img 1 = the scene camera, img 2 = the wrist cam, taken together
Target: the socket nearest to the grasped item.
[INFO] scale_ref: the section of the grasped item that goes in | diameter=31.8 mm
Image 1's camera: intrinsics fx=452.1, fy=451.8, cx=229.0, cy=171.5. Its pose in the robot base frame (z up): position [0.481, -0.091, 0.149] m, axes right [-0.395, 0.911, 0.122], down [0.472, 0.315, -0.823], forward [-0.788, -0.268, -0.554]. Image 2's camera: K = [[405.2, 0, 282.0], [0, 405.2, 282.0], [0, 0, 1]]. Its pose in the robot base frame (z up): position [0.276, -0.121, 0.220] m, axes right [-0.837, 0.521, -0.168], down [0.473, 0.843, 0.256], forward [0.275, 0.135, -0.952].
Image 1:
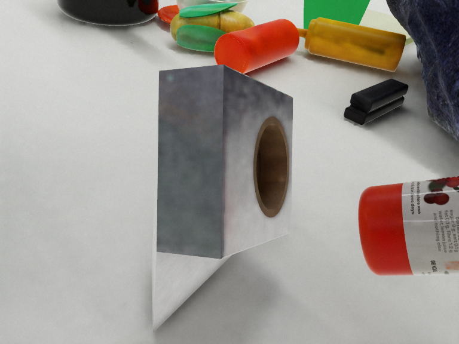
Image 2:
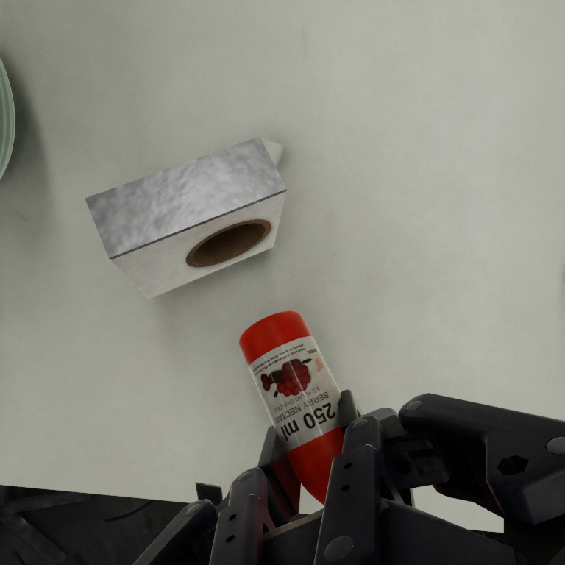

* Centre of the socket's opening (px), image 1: (273, 167)
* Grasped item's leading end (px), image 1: (366, 231)
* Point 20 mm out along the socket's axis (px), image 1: (324, 167)
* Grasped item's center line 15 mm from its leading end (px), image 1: (410, 228)
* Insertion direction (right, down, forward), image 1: [-0.90, -0.02, 0.44]
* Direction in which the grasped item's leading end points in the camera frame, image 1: [-0.88, 0.13, 0.46]
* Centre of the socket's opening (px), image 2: (229, 244)
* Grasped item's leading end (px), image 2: (267, 324)
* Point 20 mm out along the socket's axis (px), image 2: (249, 286)
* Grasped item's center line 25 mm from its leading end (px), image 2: (291, 373)
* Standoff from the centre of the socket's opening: 35.0 mm
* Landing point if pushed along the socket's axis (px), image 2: (236, 258)
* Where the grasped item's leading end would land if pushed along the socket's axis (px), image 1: (275, 224)
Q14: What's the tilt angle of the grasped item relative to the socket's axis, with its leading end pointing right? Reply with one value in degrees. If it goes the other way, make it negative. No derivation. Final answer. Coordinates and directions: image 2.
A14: 0
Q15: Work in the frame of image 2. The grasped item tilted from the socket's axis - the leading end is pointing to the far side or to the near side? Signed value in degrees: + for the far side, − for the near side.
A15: 9
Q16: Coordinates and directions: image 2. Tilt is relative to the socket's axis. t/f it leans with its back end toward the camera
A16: true
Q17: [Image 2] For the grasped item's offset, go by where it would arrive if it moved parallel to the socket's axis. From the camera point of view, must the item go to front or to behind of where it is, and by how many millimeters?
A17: To front, 23.0 mm
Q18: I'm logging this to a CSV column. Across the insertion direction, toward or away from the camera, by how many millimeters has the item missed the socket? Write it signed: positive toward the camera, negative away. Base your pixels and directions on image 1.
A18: -4.6
